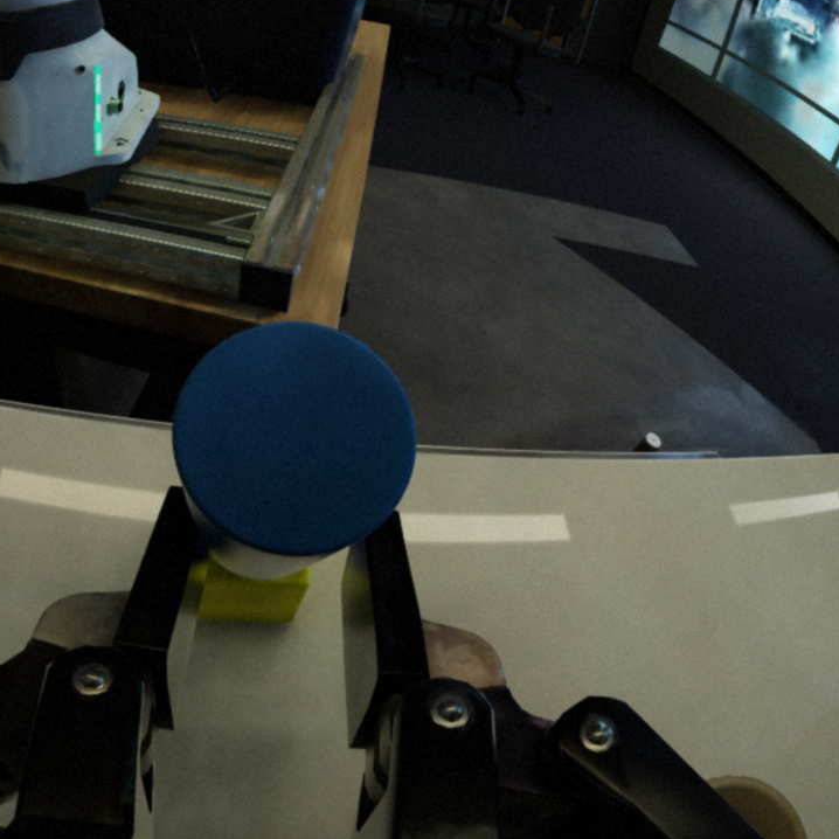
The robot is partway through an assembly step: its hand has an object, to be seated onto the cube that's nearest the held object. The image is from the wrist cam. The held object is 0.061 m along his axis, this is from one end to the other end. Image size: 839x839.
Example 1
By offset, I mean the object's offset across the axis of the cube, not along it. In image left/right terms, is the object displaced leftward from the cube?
No

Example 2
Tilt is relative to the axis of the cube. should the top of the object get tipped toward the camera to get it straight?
no

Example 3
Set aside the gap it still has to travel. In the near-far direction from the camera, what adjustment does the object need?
Move it nearer the camera.

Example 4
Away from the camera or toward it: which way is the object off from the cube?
away
